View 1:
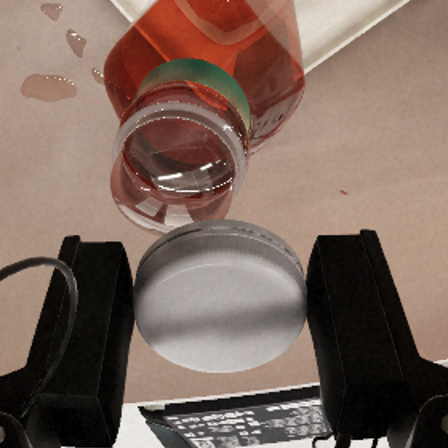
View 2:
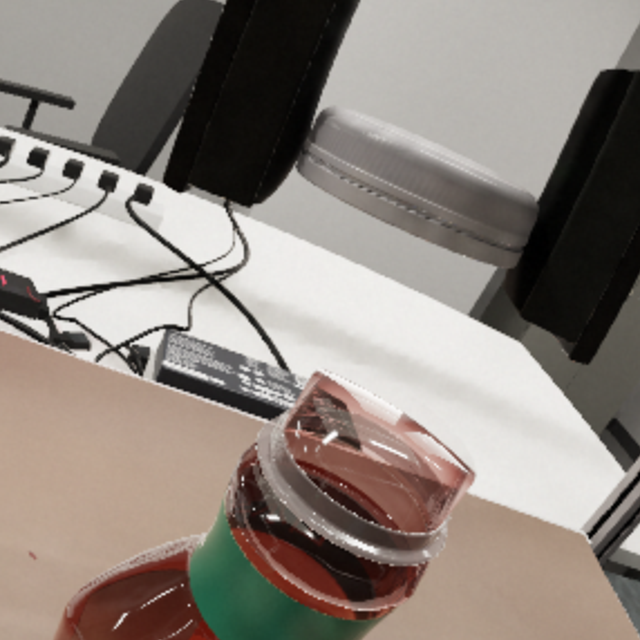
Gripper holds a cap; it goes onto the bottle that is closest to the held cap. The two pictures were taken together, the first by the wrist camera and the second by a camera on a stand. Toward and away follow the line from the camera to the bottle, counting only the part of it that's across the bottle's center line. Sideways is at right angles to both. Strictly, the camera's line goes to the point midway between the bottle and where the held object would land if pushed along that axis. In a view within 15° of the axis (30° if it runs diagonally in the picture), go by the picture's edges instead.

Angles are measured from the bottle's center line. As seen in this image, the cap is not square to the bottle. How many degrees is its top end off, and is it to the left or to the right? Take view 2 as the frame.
5.1 degrees, to the left

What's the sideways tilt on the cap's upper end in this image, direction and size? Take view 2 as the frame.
Left, 5.1°

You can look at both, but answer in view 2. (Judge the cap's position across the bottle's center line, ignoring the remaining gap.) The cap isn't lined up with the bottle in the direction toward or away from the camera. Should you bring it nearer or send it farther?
Nearer

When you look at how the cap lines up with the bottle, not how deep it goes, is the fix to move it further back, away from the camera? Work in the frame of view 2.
No
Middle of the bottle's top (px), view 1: (170, 191)
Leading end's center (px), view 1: (219, 286)
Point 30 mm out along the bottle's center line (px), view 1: (151, 260)
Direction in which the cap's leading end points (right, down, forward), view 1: [-0.06, -0.50, 0.86]
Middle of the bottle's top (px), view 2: (396, 423)
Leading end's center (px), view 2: (407, 211)
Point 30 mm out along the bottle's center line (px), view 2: (485, 284)
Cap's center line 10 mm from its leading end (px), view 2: (430, 158)
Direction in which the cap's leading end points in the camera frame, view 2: [-0.33, 0.79, 0.52]
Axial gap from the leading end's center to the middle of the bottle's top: 33.5 mm
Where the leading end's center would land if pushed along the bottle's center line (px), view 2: (316, 371)
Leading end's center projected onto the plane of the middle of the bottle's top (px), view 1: (229, 205)
